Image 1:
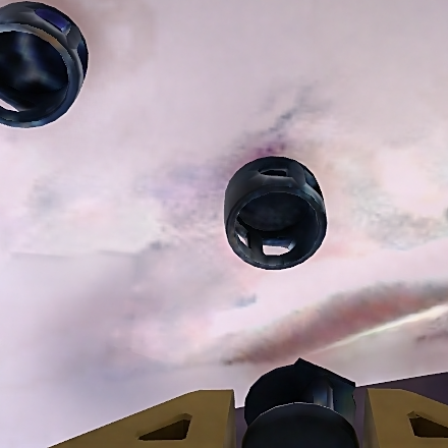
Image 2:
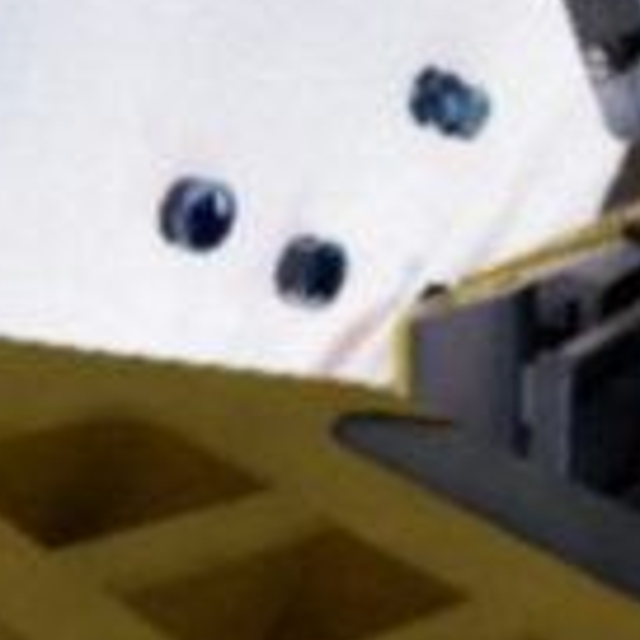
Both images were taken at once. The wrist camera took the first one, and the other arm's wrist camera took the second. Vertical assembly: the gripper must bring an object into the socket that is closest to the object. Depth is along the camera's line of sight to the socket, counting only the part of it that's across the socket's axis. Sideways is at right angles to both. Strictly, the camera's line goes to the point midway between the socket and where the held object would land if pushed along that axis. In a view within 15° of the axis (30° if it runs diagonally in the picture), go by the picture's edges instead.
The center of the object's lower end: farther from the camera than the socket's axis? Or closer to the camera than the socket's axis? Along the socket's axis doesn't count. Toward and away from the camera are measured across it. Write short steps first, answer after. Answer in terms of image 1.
Image 1: leading end at (299, 406), socket at (277, 229)
Image 2: leading end at (429, 313), socket at (325, 277)
Let g be the gap along the axis, d the offset away from image 1's camera, and s the offset to the right in image 1
s ≈ -0.1 mm
In image 1 it looks 21.0 mm out along the axis: 0.55 g + 0.83 d = 21.0
In image 2 it looks 1.4 mm across the axis (down is positive): 0.8 d - 0.6 s = 1.4
Solving: g = 35.7 mm, d = 1.7 mm
Final answer: Farther
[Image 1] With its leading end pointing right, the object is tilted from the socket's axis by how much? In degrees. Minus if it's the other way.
5
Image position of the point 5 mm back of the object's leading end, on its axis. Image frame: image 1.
(300, 439)
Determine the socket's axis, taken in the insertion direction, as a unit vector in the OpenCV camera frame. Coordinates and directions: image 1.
[-0.10, -0.43, 0.90]
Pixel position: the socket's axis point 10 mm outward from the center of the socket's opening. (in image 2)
(353, 285)
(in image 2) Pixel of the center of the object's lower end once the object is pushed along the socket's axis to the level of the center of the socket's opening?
(325, 283)
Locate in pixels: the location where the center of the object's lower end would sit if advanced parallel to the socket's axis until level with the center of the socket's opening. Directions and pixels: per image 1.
(277, 238)
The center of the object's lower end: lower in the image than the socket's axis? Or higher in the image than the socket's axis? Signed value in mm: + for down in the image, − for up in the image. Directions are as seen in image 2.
1.4
